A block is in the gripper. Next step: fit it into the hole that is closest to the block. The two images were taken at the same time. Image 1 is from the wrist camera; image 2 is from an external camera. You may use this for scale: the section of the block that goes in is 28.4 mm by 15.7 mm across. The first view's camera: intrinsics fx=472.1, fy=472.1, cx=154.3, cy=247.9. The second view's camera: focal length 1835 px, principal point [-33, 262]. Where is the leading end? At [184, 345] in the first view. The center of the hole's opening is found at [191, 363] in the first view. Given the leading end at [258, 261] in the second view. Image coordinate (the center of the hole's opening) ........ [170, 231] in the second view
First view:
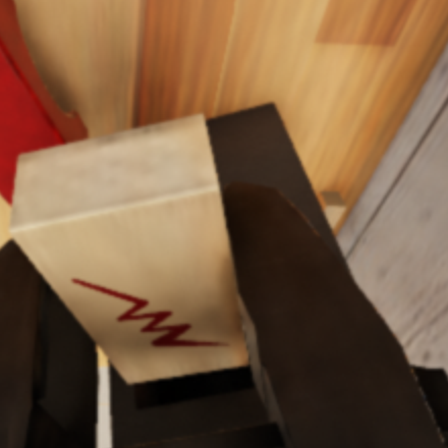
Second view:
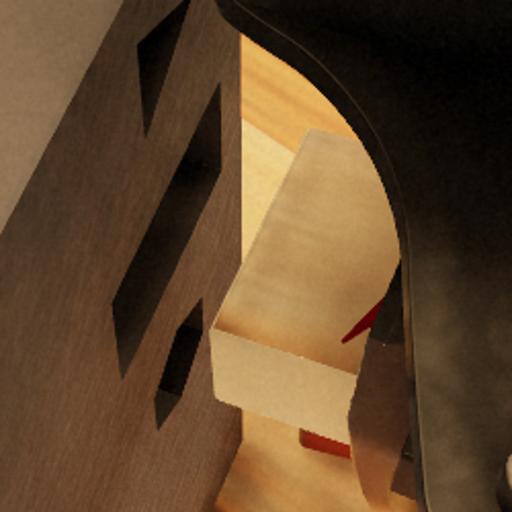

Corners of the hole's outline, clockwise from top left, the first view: [130, 344], [243, 320], [260, 386], [135, 410]
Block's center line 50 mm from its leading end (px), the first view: [131, 217]
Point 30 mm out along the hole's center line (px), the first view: [165, 303]
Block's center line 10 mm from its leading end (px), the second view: [344, 288]
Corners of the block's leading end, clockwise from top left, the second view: [304, 124], [306, 205], [213, 399], [204, 325]
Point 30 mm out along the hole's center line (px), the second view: [430, 316]
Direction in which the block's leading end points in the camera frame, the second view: [-0.88, -0.29, 0.38]
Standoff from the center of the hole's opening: 10.5 mm
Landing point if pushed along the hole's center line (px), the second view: [170, 233]
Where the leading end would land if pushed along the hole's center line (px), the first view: [192, 363]

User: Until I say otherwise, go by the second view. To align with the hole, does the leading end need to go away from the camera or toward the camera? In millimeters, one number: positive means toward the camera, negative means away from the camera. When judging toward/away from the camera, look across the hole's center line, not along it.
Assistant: -0.1

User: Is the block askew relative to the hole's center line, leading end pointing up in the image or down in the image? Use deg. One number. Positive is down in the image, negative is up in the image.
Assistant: +1

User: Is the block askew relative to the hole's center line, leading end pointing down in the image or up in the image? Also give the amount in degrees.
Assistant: Down, 1°

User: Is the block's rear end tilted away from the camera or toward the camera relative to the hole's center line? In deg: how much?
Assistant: Toward, 4°

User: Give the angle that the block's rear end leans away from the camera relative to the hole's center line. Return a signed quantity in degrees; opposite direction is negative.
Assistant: -4

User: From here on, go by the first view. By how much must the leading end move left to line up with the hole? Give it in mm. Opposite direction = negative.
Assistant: +0.2
